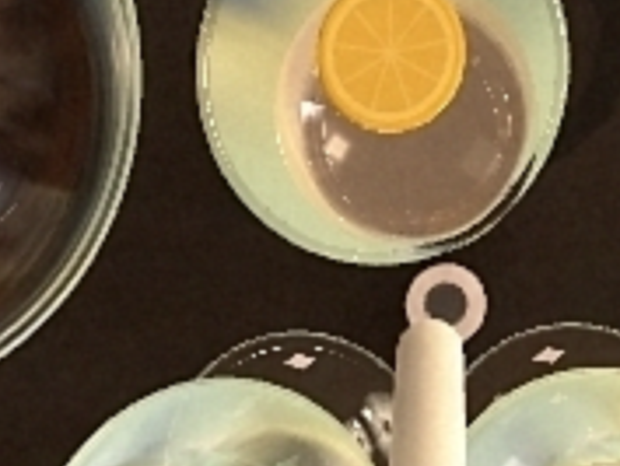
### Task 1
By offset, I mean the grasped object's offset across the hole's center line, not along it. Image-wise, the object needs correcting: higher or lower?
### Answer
Higher
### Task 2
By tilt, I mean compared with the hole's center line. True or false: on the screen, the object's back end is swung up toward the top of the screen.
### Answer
False
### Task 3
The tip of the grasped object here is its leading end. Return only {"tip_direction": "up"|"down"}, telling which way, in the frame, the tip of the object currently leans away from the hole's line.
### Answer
{"tip_direction": "up"}
